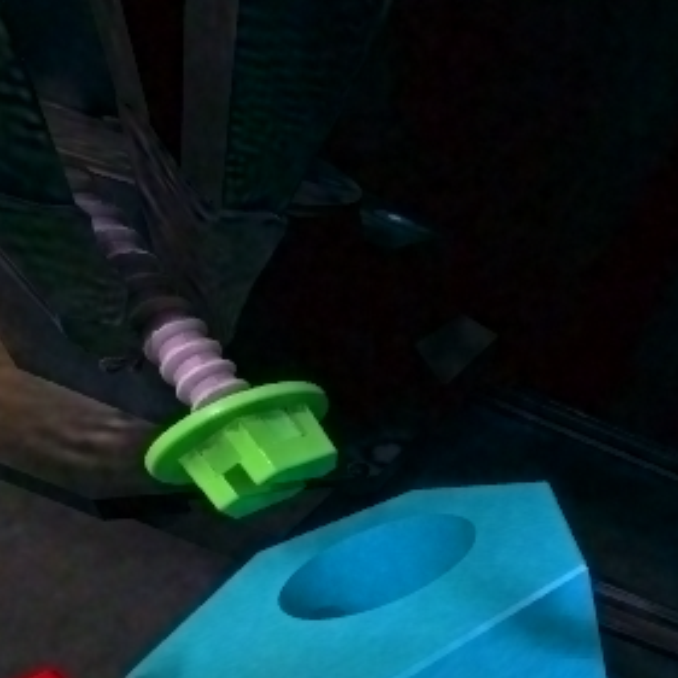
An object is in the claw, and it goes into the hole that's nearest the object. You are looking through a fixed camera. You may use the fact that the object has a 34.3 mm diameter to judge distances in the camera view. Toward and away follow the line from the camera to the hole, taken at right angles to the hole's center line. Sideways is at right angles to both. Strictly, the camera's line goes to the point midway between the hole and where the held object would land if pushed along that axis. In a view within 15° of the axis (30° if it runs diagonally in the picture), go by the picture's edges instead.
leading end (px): [285, 486]
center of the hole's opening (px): [381, 557]
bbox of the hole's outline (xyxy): [278, 514, 476, 619]
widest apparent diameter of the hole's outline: 211 px
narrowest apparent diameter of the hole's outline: 76 px
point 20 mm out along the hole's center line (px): [333, 453]
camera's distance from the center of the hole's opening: 8.2 cm
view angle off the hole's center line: 68.3°
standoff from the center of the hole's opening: 1.39 cm
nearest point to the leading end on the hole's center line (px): [349, 488]
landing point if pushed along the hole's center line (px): [317, 545]
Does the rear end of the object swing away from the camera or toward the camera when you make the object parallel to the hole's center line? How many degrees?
20.1° toward
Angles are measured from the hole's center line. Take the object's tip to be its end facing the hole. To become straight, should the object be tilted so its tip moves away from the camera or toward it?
It should be tilted so its tip moves away from the camera.
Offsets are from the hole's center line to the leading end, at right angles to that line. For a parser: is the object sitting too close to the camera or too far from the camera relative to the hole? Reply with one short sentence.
It is too far from the camera.
